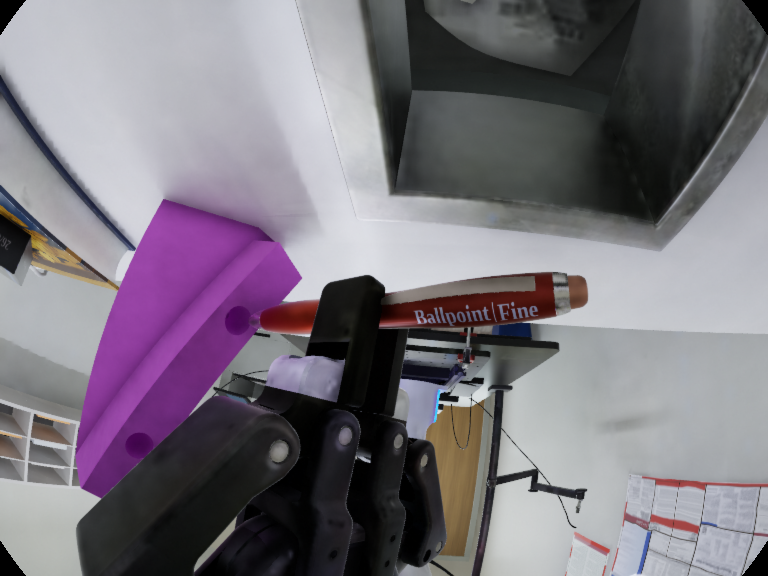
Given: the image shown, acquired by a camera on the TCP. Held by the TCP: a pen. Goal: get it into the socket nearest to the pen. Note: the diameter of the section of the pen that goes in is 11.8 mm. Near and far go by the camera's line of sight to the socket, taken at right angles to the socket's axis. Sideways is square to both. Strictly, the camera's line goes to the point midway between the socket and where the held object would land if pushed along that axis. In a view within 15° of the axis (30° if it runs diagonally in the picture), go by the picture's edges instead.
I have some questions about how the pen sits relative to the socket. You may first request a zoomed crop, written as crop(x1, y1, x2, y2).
crop(190, 290, 290, 390)
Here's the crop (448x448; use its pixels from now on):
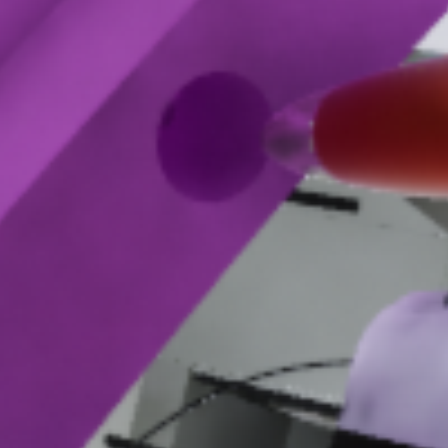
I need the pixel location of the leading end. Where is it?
(273, 139)
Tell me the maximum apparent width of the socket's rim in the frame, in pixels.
134 px
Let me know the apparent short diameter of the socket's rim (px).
112 px
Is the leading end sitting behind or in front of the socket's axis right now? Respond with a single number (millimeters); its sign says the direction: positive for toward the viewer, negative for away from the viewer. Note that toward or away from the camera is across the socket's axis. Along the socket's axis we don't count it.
-6
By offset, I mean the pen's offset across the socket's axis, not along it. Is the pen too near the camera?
No
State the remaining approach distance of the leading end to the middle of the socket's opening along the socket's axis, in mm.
2 mm
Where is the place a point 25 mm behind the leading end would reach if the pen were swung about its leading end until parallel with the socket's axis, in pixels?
(405, 201)
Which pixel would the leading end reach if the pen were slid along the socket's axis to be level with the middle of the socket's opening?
(266, 135)
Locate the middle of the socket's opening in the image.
(216, 137)
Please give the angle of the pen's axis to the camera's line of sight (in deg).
32 degrees
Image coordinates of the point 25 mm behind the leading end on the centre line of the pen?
(413, 131)
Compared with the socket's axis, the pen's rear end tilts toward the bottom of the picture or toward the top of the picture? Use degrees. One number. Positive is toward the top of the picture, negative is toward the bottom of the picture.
14
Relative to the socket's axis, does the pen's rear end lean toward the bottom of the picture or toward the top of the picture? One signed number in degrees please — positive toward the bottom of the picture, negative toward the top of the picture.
-14
